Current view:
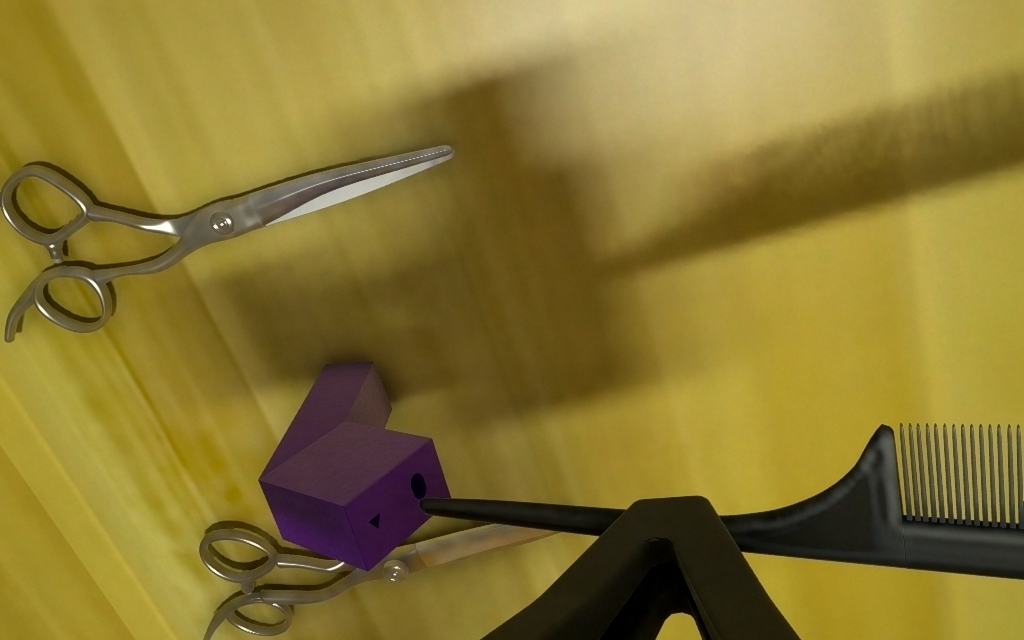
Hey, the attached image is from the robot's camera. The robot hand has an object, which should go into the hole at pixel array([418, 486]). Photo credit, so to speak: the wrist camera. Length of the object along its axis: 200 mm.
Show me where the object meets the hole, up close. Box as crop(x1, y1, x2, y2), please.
crop(190, 250, 580, 640)
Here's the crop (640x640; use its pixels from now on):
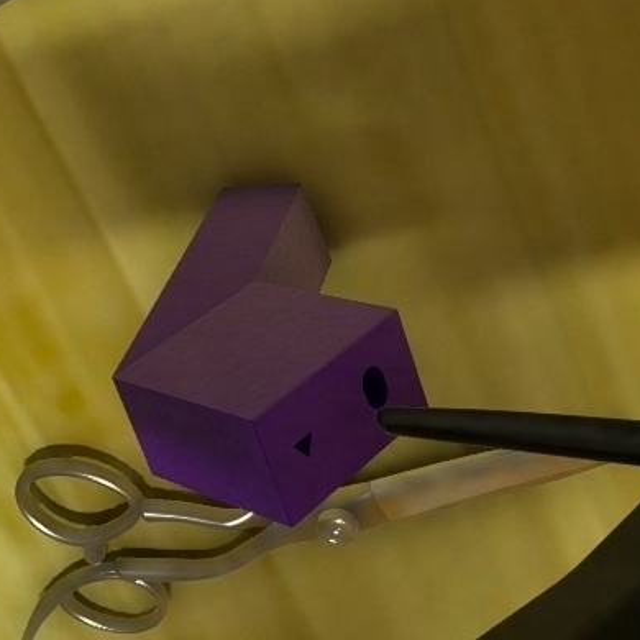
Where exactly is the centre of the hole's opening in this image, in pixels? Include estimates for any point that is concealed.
x=375, y=387
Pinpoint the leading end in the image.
x=378, y=419
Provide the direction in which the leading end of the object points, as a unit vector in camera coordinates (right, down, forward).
[-0.86, 0.05, 0.51]
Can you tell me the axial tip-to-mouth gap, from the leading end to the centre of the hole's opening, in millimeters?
20 mm
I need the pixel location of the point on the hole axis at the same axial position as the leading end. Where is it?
x=464, y=410
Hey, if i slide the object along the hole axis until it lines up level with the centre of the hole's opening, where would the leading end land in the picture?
x=288, y=394
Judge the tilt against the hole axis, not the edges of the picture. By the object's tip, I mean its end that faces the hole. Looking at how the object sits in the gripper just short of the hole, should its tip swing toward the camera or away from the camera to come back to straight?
Its tip should swing 8° away from the camera.
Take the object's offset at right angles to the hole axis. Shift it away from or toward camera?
Away
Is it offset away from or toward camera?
Toward
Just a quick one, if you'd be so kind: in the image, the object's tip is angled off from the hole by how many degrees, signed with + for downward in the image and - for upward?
+8°
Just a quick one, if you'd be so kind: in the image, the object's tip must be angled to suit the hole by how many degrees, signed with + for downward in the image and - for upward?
-8°
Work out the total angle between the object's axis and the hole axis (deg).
11 deg
